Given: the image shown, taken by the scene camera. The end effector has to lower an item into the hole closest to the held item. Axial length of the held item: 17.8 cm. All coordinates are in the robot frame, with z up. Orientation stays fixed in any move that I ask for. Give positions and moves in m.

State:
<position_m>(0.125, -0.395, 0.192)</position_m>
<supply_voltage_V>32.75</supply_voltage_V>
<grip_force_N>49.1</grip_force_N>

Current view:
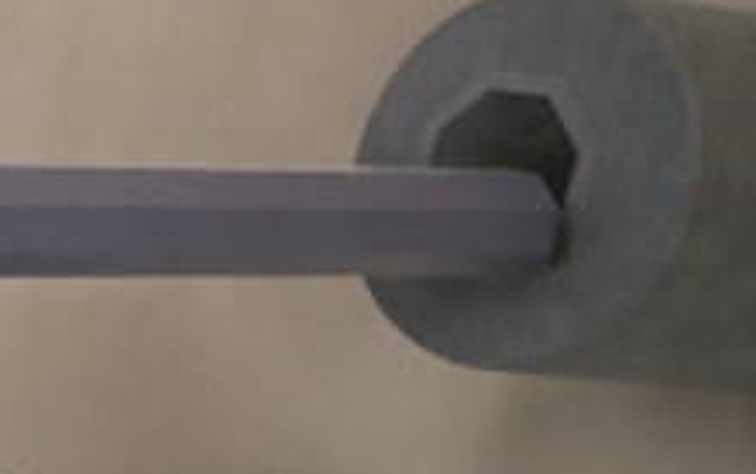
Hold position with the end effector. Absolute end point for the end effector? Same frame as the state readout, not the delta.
(0.125, -0.395, 0.192)
